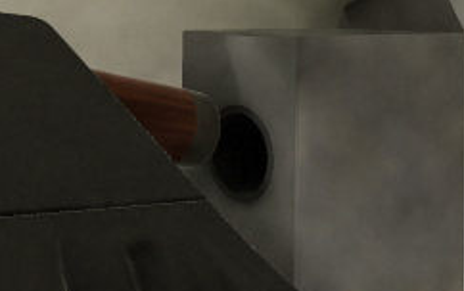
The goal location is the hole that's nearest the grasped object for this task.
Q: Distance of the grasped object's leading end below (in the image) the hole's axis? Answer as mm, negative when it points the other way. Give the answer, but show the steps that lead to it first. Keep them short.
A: Leading end at x=202, y=131, hole at x=238, y=153
Gap along the axis ≈ 4.2 mm
Pushed straight in, it lands at x=221, y=129
Its miss has a component of 26.3 px up in the image
Scale that way ≈ 6.38 px/mm
Offset = 26.3 / 6.38 = 4.1 mm
Answer: -4.1
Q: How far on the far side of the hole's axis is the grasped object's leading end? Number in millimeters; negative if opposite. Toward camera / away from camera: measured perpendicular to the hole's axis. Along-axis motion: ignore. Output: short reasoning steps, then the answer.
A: Leading end at x=202, y=131, hole at x=238, y=153
Gap along the axis ≈ 4.2 mm
Pushed straight in, it lands at x=221, y=129
Its miss has a component of 12.7 px away from the camera
Scale that way ≈ 4.2 px/mm
Offset = 12.7 / 4.2 = 3.0 mm
Answer: 3.0
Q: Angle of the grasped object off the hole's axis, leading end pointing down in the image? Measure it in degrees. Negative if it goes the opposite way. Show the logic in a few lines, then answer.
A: Leading end at x=202, y=131
10 mm back along its center line: x=150, y=122
If it were straight, that would be at x=152, y=138
The difference has a component of 16.4 px up in the image
At about 6.76 px/mm, that's 16.4 / 6.76 = 2.4 mm
Its rear end leans asin(2.4 / 10) = 14° that way, so its leading end points down in the image
Answer: 14
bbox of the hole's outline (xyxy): [211, 112, 267, 194]
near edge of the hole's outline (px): x=267, y=149
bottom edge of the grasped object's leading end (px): x=200, y=168
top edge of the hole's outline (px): x=232, y=112
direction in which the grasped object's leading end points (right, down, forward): [0.78, 0.26, 0.56]
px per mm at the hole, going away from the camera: 4.3
